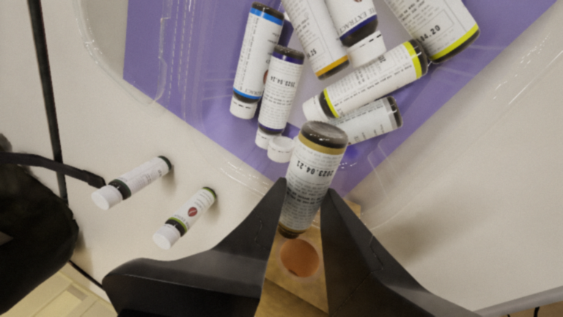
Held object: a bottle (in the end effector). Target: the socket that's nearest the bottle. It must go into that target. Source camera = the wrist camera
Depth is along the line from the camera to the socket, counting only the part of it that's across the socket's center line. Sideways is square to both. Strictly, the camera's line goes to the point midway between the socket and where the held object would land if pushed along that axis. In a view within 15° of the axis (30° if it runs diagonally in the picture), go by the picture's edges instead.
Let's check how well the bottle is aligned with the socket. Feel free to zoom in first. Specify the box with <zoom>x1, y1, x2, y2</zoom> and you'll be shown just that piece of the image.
<zoom>150, 57, 410, 317</zoom>
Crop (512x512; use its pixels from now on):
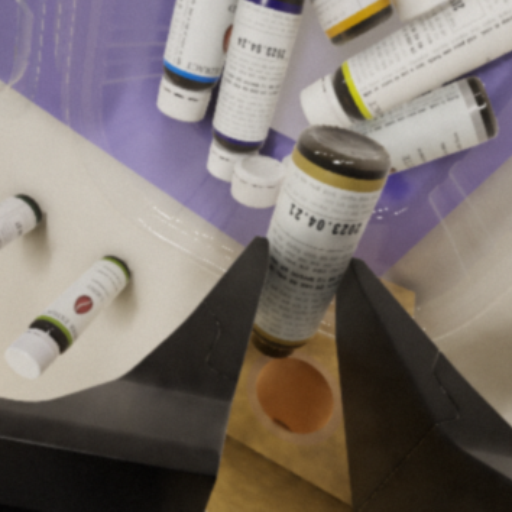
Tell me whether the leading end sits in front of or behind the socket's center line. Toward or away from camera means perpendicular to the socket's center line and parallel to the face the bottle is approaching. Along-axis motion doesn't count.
Behind
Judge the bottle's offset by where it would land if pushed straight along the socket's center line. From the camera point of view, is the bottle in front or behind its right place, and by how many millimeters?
Behind, 2 mm
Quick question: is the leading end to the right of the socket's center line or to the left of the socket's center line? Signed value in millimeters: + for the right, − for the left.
-13
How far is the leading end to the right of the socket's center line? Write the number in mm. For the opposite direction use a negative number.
-13
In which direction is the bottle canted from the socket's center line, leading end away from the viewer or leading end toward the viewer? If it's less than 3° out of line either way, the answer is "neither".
neither
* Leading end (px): (273, 337)
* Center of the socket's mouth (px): (295, 392)
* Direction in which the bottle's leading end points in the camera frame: [-0.23, 0.84, 0.50]
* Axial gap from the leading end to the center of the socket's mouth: 17 mm
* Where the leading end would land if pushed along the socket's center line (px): (262, 368)
